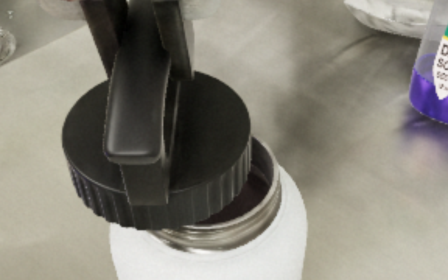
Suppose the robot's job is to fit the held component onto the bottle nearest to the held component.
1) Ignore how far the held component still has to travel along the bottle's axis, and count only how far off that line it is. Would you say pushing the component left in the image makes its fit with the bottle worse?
Yes

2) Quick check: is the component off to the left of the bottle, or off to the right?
It's off to the left.

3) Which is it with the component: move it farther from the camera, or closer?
Move it farther from the camera, 2 mm.
